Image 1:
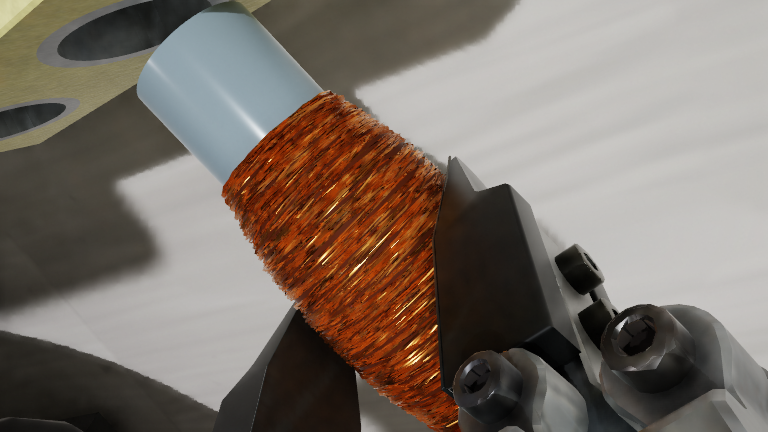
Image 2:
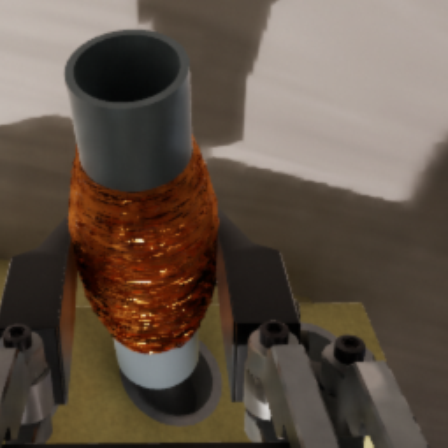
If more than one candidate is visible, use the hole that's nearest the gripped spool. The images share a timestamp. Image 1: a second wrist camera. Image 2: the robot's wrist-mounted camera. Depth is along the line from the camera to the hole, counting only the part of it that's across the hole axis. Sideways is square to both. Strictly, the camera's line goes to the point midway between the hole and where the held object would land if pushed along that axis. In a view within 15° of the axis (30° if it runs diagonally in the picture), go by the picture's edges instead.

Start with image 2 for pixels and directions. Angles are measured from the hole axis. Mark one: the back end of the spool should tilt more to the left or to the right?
right
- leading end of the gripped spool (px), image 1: [194, 54]
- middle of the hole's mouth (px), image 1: [138, 30]
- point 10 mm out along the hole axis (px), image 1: [162, 84]
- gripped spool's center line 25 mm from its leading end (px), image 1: [290, 156]
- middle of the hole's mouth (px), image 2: [171, 373]
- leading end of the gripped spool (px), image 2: [157, 351]
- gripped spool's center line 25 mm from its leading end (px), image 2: [152, 304]
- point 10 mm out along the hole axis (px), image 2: [182, 358]
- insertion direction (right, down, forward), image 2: [-0.28, 0.61, 0.74]
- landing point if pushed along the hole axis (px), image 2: [150, 362]
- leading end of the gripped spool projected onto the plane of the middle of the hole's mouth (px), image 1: [177, 15]
